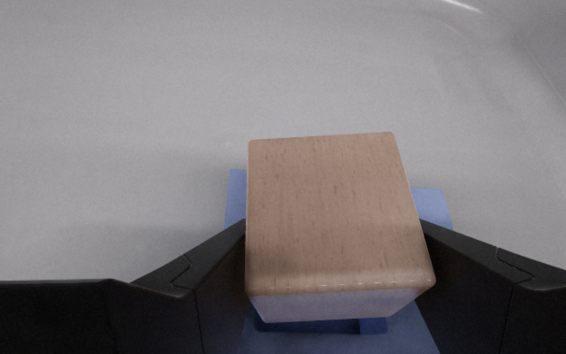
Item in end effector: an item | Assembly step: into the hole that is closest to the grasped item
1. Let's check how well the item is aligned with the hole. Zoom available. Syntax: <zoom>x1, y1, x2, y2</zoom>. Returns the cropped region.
<zoom>160, 114, 400, 354</zoom>
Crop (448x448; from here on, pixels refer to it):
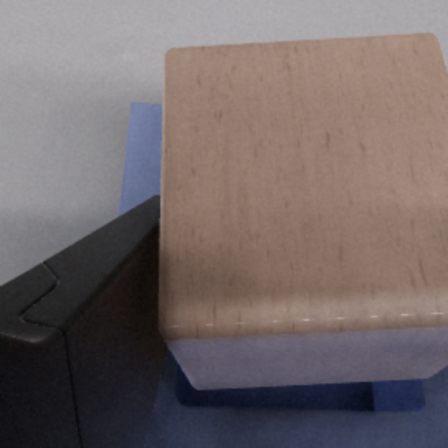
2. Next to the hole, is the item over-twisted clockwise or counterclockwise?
counterclockwise
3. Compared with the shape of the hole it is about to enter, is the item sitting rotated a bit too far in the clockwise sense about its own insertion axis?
No
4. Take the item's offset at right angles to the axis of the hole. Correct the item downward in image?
Yes
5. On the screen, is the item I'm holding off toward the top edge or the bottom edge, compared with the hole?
top
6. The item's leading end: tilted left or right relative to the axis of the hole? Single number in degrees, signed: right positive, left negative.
12
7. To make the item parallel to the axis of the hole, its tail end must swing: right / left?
Right
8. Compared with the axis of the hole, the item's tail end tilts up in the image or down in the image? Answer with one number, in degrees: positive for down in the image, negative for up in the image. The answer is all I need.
-1
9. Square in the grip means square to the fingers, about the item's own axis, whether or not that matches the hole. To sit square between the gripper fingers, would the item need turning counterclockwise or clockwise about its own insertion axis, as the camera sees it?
Clockwise
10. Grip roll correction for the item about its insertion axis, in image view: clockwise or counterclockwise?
clockwise
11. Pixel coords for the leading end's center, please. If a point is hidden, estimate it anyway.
(299, 264)
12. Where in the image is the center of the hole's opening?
(298, 277)
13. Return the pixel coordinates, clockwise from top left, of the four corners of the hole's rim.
(187, 160), (393, 178), (426, 413), (174, 405)
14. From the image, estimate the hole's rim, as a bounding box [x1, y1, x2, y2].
[174, 160, 426, 413]
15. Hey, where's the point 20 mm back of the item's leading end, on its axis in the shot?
(305, 227)
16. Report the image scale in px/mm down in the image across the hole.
4.6
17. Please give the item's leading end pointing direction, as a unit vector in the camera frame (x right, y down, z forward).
[0.04, 0.53, 0.85]
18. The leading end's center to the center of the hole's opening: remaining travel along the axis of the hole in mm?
6.9 mm
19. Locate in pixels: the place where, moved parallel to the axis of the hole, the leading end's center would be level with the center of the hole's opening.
(291, 273)
